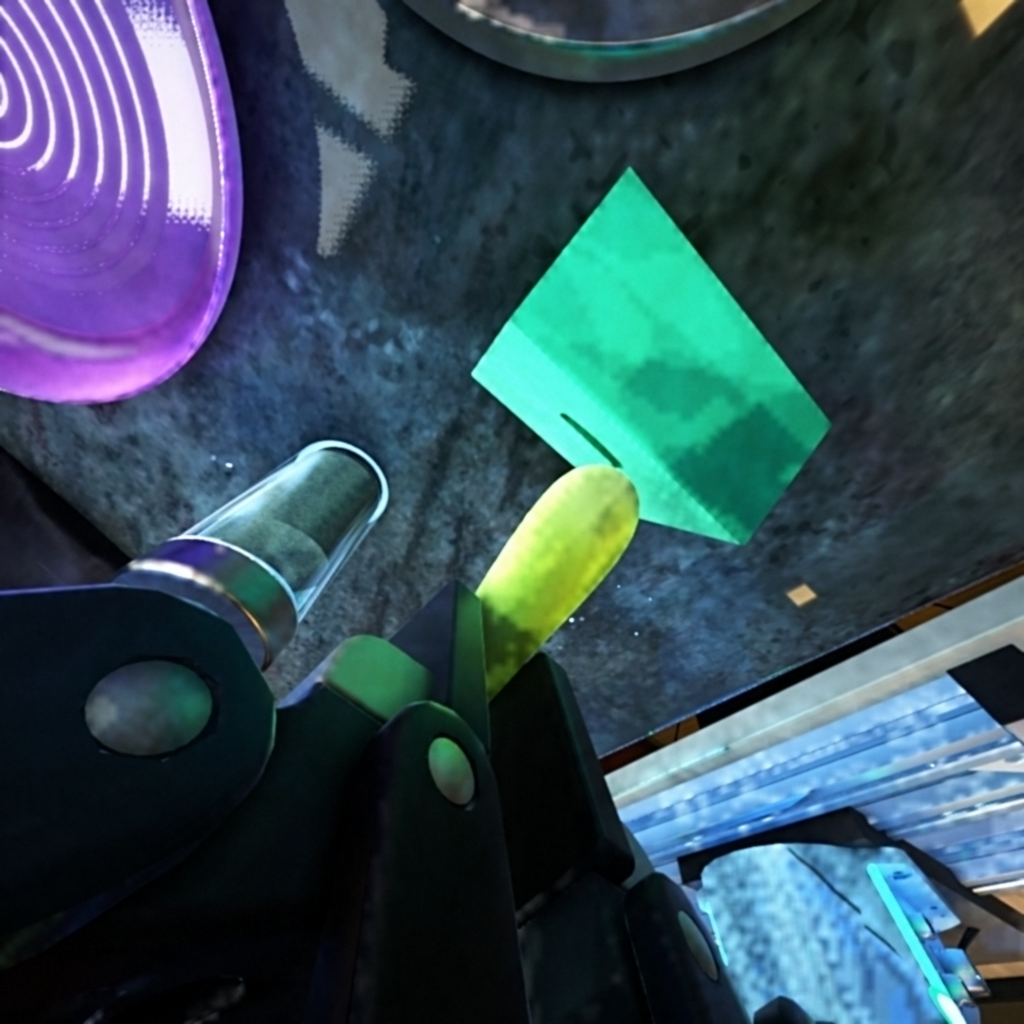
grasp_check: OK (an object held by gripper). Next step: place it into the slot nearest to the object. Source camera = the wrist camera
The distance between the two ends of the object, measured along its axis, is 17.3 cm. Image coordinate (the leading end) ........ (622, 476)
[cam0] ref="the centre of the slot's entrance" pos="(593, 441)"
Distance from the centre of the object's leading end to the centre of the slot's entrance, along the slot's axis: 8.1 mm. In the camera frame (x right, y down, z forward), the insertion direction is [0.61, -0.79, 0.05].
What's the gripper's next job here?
Swing the object's tail end 6.0 degrees to the far side, pivoting on its leading end. Shift the object 10.4 mm left and 17.2 mm to the far side. Then push it straight in.
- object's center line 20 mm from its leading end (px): (568, 549)
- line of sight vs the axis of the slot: 71.8 degrees
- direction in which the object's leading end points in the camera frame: [0.61, -0.78, 0.15]
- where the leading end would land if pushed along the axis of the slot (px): (645, 446)
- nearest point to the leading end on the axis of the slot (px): (575, 465)
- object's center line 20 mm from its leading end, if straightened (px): (567, 550)
